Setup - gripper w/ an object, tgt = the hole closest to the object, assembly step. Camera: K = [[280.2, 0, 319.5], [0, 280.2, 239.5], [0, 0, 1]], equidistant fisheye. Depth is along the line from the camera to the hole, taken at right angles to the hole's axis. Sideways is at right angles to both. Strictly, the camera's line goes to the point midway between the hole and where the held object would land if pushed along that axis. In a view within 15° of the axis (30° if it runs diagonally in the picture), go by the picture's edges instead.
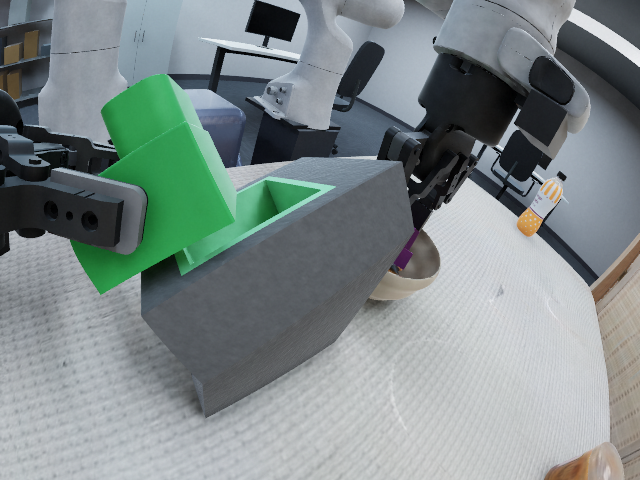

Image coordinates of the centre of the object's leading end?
[175, 234]

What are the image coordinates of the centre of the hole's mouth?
[236, 211]

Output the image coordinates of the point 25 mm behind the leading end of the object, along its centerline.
[149, 185]

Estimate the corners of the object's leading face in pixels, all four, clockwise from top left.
[143, 241], [236, 191], [235, 221], [99, 296]

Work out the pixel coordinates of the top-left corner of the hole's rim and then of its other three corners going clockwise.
[174, 228], [265, 179], [322, 189], [190, 265]

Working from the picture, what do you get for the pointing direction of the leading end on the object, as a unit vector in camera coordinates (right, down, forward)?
[0.36, 0.84, 0.41]

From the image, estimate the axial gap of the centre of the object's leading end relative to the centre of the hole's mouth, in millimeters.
7

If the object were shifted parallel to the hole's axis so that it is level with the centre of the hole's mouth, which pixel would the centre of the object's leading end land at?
[183, 247]

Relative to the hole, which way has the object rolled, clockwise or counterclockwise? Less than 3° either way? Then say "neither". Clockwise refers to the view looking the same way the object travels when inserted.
Clockwise

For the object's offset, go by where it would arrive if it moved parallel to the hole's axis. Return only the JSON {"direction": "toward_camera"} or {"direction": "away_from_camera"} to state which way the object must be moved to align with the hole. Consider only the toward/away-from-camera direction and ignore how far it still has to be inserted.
{"direction": "away_from_camera"}

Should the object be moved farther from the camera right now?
Yes

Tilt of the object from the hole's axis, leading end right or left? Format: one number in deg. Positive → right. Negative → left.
2

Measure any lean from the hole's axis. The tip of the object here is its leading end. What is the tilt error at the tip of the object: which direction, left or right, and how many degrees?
Right, 2°

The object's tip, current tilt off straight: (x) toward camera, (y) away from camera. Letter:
x

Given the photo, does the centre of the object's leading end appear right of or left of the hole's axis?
Left

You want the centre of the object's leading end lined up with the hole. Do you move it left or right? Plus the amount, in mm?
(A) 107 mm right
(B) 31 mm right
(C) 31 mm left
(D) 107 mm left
B
